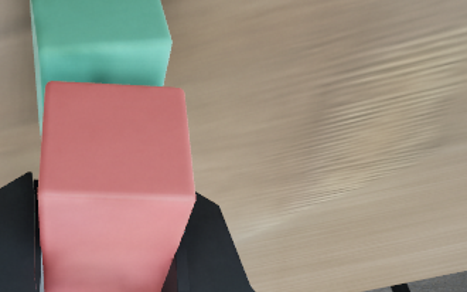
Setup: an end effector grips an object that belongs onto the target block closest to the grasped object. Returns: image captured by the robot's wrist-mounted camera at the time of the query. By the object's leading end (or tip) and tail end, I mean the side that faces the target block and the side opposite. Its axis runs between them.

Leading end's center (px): (105, 170)
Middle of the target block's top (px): (101, 134)
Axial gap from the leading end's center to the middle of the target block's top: 11.9 mm
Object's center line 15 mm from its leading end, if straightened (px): (114, 221)
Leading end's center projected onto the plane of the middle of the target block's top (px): (98, 133)
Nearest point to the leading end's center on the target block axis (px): (108, 171)
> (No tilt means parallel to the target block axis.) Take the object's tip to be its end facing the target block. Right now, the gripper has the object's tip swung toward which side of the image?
Right
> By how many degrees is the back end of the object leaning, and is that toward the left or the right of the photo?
8°, toward the left.
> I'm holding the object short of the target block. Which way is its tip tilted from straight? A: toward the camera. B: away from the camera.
B
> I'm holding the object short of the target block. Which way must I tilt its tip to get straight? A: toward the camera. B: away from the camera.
A
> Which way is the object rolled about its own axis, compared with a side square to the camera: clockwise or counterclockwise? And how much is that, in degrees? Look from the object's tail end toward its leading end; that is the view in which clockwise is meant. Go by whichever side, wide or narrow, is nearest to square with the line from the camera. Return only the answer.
4° clockwise
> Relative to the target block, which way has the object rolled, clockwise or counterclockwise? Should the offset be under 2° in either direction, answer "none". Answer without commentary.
none
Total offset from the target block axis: 0.9 mm
